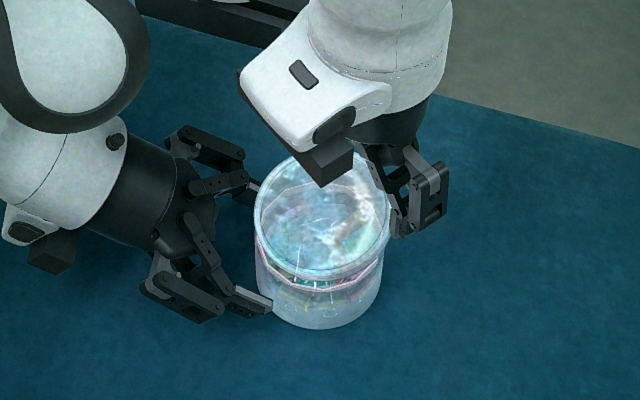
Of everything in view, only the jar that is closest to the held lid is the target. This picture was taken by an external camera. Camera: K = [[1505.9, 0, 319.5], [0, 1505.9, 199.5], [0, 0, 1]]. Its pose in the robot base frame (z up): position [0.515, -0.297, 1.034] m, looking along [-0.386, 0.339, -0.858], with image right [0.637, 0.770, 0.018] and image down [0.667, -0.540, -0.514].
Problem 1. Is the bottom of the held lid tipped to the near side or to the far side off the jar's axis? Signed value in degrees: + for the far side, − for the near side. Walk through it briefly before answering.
Bottom at [325, 216]
10 mm back along its center line: [323, 211]
If it were straight, that would be at [325, 209]
The difference has a component of 1.7 px to the near side
At about 1.19 px/mm, that's 1.7 / 1.19 = 1.4 mm
Its top leans asin(1.4 / 10) = 8° that way, so its bottom points to the far side
Answer: 8
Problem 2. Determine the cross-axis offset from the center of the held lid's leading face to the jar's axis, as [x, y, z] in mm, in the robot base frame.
[-1.0, -3.7, 0.0]
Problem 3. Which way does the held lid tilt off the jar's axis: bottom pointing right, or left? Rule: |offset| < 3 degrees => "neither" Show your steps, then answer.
Bottom at [325, 216]
10 mm back along its center line: [323, 211]
If it were straight, that would be at [325, 209]
The difference has a component of 2.0 px left
At about 1.39 px/mm, that's 2.0 / 1.39 = 1.4 mm
Its top leans asin(1.4 / 10) = 8° that way, so its bottom points right
Answer: right
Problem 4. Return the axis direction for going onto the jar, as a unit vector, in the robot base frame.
[0.00, 0.00, -1.00]
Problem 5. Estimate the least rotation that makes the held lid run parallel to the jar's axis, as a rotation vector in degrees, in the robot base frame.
[-12, -1, 0]
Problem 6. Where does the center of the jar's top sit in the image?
[319, 234]
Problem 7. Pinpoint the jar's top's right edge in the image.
[382, 236]
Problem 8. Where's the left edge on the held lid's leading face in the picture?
[256, 217]
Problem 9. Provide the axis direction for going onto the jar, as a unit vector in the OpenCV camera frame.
[-0.02, 0.51, 0.86]
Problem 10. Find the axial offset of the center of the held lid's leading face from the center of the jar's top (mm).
23.6
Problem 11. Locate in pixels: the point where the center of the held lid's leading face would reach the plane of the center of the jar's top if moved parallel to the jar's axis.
[324, 232]
